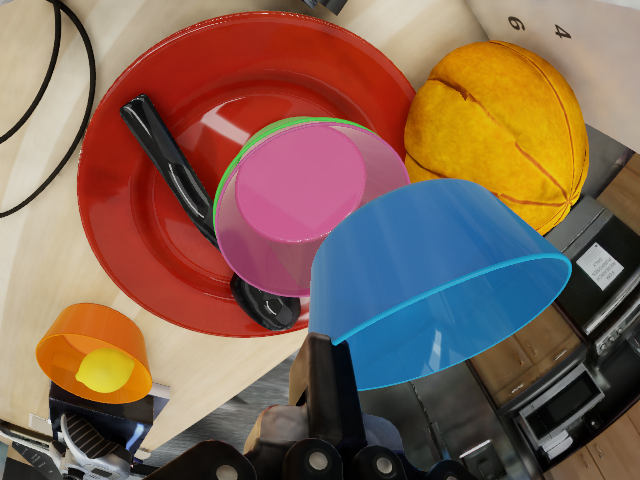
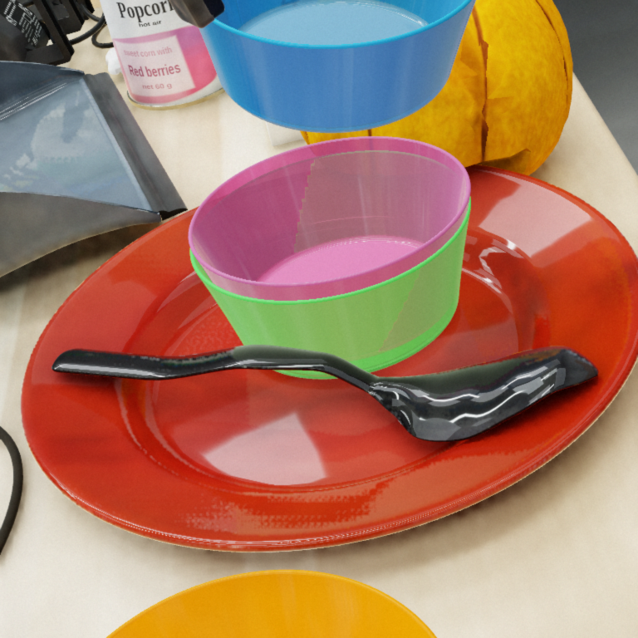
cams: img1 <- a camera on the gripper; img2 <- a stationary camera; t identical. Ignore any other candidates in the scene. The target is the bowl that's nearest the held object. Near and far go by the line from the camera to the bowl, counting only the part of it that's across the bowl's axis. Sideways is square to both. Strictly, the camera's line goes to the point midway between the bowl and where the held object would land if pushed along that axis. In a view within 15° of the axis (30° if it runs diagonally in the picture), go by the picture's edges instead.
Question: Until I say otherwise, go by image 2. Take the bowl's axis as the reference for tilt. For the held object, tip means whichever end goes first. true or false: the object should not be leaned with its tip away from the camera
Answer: true
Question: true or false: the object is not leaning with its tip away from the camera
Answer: false
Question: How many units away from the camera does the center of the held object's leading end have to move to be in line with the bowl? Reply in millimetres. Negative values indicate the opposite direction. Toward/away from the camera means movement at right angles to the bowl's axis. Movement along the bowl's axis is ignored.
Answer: -29
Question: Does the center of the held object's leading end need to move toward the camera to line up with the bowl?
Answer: yes
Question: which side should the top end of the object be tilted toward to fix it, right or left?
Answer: left
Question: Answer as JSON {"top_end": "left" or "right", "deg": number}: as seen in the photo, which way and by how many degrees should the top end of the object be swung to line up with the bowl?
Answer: {"top_end": "left", "deg": 9}
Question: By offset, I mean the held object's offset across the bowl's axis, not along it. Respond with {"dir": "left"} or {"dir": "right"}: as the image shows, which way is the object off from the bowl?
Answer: {"dir": "right"}
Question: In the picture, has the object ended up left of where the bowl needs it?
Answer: No
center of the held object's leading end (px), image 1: (408, 251)
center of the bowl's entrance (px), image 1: (320, 222)
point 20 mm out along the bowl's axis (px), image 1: (329, 243)
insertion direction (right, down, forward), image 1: [-0.25, -0.58, 0.77]
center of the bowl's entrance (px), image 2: (328, 205)
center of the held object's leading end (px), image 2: (334, 66)
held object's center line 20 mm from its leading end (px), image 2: (333, 24)
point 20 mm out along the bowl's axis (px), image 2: (318, 163)
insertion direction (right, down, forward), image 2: [0.20, 0.80, 0.56]
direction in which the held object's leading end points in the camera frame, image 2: [0.03, 0.70, 0.71]
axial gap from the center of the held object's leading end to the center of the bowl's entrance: 47 mm
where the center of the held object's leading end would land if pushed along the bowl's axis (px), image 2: (355, 165)
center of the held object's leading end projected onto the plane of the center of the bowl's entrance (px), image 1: (372, 202)
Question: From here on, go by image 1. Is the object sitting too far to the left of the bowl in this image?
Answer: No
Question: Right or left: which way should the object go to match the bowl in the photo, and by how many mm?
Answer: Left, 32 mm
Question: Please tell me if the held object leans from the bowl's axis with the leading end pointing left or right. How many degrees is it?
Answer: right, 9°
